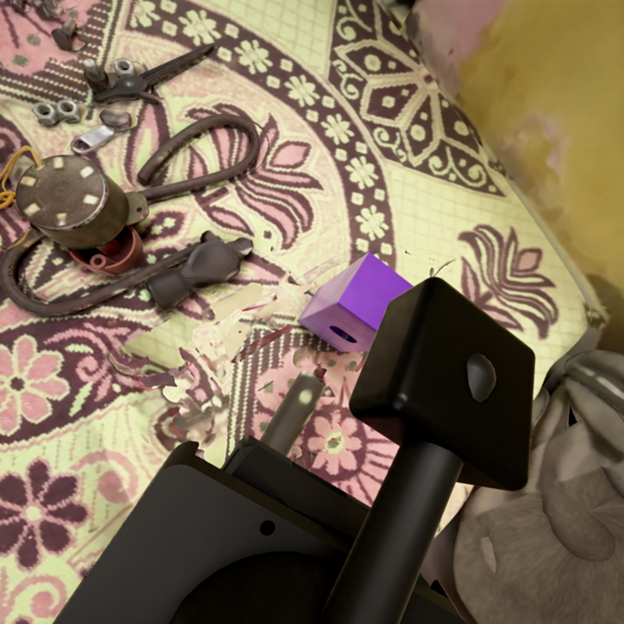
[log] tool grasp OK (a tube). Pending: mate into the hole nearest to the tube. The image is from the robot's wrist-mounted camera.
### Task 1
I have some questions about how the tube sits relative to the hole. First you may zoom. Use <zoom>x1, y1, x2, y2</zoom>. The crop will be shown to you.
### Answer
<zoom>220, 280, 430, 490</zoom>
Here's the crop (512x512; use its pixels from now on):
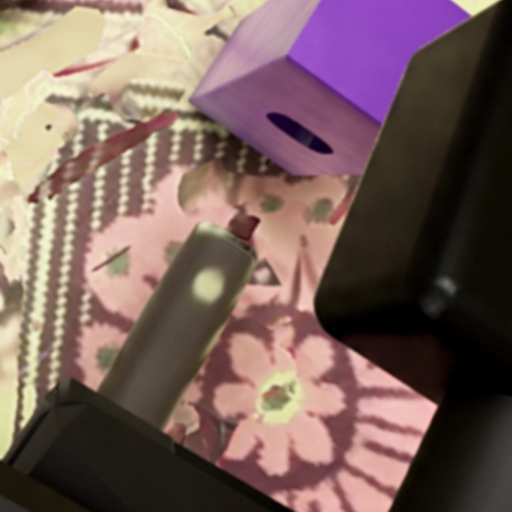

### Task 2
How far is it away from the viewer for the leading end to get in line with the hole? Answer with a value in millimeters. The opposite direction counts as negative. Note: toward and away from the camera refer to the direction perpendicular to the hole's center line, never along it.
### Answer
-2

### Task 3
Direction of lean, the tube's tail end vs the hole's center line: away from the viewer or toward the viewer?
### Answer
toward

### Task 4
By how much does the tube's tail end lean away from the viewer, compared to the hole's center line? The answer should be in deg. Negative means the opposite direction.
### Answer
-4.2

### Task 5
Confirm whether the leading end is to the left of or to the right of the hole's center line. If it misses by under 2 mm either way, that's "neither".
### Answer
neither

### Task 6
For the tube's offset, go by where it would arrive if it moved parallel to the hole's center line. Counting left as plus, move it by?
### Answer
-2 mm
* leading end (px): (230, 236)
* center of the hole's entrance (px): (299, 133)
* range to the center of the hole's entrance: 20.1 cm
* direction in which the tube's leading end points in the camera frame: [0.50, -0.80, 0.33]

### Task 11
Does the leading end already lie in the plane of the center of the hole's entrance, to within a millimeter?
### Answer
no
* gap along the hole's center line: 33 mm
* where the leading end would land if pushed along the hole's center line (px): (293, 132)
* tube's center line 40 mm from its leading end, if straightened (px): (145, 375)
